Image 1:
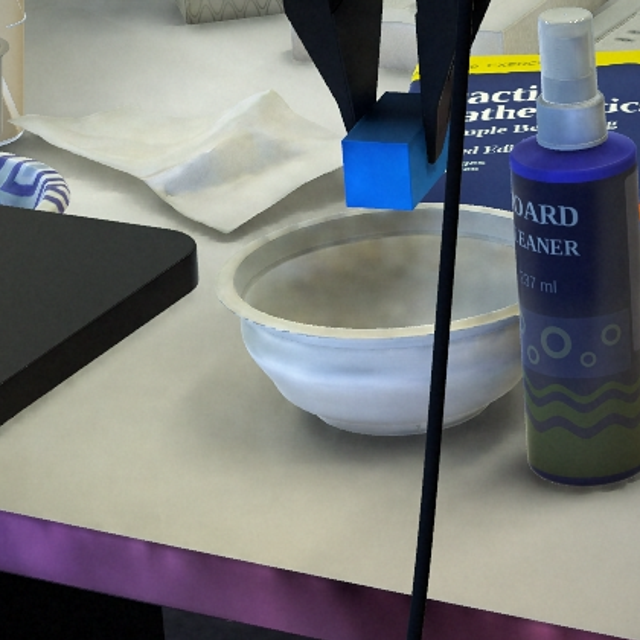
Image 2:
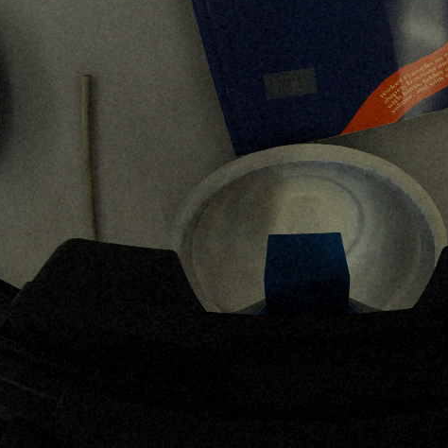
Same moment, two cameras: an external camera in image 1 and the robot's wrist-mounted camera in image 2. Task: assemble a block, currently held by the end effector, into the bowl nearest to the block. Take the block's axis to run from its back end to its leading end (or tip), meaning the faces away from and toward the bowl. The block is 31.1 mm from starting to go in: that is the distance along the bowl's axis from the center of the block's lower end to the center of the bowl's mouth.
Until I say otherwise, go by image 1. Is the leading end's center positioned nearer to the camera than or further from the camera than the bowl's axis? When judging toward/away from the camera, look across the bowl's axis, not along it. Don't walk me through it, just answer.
Further
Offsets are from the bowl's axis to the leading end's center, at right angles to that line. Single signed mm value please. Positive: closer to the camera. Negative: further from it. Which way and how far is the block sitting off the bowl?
-18.4
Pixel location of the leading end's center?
(401, 183)
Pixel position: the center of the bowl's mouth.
(397, 268)
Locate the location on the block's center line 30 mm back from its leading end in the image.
(396, 117)
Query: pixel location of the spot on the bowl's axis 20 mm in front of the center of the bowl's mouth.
(394, 223)
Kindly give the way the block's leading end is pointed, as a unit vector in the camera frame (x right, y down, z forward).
[0.08, 0.92, 0.38]
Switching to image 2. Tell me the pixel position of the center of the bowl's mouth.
(308, 276)
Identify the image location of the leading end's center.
(305, 287)
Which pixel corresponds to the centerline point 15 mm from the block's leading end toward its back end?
(306, 310)
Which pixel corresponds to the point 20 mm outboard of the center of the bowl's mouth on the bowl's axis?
(309, 300)
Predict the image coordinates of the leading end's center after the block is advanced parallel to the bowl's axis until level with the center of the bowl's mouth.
(303, 249)
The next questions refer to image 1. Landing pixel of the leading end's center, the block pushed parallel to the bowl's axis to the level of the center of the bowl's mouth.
(406, 251)
